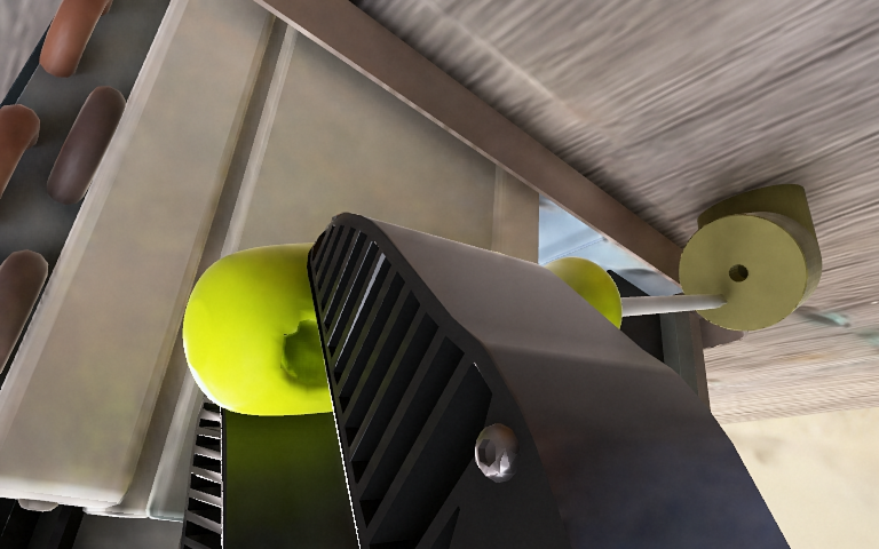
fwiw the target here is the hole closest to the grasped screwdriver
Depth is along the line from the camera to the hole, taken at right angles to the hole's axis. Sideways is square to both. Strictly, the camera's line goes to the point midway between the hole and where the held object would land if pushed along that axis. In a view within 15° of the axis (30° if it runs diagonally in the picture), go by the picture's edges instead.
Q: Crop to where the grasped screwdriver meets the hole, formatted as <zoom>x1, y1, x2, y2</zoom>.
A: <zoom>660, 250, 780, 370</zoom>
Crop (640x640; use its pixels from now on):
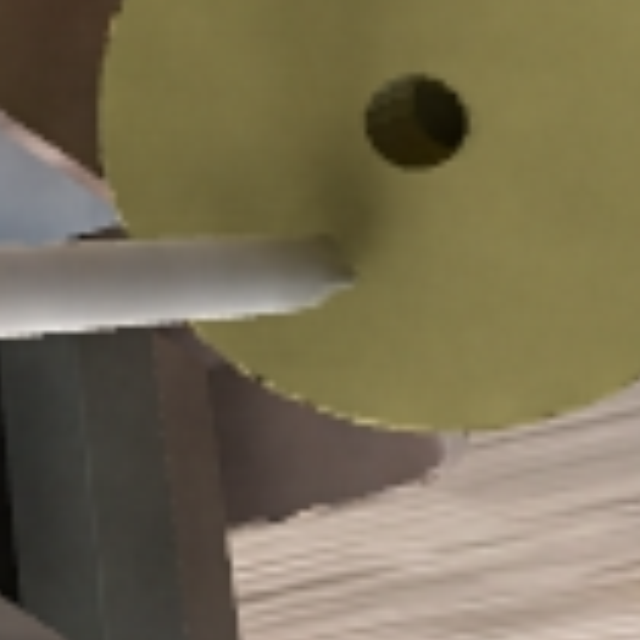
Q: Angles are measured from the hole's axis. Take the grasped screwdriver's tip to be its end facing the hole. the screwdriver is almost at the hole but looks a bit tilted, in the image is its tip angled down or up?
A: its tip is angled down.
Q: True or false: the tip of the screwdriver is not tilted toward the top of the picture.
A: True
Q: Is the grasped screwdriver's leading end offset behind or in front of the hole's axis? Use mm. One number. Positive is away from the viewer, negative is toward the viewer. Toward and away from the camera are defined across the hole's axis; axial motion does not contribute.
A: 8
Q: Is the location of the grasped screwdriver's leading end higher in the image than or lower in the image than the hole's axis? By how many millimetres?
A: Lower, 7 mm
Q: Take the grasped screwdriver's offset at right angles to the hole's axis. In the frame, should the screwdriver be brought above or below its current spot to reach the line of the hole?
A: Above
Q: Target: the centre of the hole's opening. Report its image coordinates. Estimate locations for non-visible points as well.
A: x=415, y=122
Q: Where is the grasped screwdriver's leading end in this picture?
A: x=344, y=269
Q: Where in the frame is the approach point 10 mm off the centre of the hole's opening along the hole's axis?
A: x=373, y=139
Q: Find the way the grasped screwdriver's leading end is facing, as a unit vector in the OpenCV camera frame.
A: [0.71, 0.01, 0.71]
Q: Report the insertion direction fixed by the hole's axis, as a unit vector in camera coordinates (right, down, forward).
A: [0.66, -0.11, 0.75]
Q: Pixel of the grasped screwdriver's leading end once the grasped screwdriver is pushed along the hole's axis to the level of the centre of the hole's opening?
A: x=347, y=267
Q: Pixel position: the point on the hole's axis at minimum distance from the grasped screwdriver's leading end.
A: x=412, y=123
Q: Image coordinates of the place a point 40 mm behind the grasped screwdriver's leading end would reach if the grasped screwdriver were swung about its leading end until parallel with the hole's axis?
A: x=143, y=370
